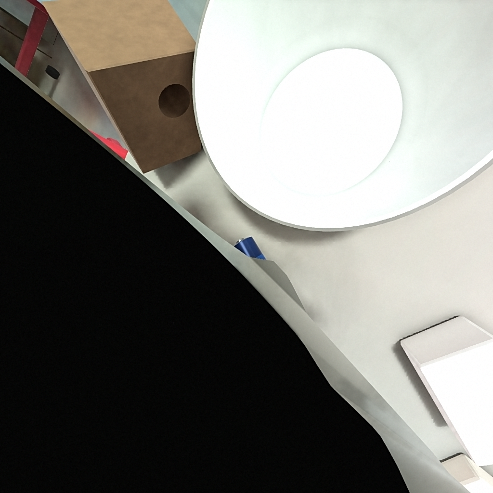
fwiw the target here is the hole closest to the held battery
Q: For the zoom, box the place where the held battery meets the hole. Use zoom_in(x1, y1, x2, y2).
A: zoom_in(40, 30, 310, 300)
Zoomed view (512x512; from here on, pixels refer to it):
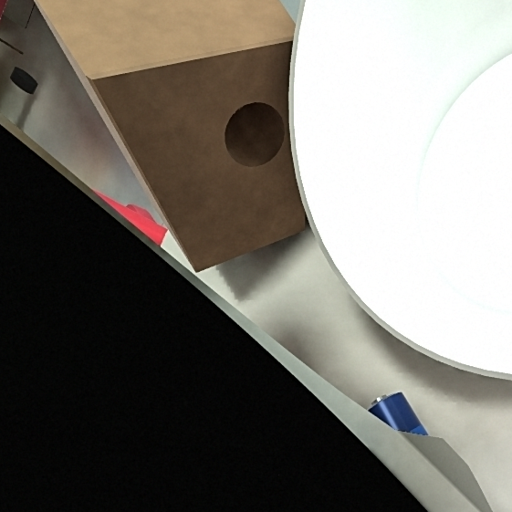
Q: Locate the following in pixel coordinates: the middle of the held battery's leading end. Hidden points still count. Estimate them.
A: (378, 399)
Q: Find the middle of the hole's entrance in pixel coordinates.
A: (255, 137)
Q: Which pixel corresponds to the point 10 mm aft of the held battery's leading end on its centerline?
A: (396, 427)
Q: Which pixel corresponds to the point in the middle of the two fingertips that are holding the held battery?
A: (406, 455)
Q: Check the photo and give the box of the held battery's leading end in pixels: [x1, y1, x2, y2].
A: [361, 388, 395, 409]
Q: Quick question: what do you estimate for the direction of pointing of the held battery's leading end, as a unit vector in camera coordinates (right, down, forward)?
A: [-0.52, -0.84, 0.12]
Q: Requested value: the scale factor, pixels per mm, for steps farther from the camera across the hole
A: 3.3
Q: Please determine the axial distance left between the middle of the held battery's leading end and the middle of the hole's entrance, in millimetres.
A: 82.3
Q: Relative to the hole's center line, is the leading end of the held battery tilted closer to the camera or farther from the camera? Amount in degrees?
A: 5° farther
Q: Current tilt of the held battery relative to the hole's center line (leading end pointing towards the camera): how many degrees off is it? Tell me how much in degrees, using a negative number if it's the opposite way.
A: -5
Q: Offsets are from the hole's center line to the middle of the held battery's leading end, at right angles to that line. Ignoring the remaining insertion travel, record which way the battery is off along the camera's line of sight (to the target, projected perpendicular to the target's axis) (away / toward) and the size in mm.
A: Away, 5.5 mm
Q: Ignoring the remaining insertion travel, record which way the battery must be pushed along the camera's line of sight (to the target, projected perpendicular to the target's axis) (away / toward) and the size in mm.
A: Toward, 5.5 mm
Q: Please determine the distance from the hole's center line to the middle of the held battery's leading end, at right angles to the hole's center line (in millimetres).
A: 13.1
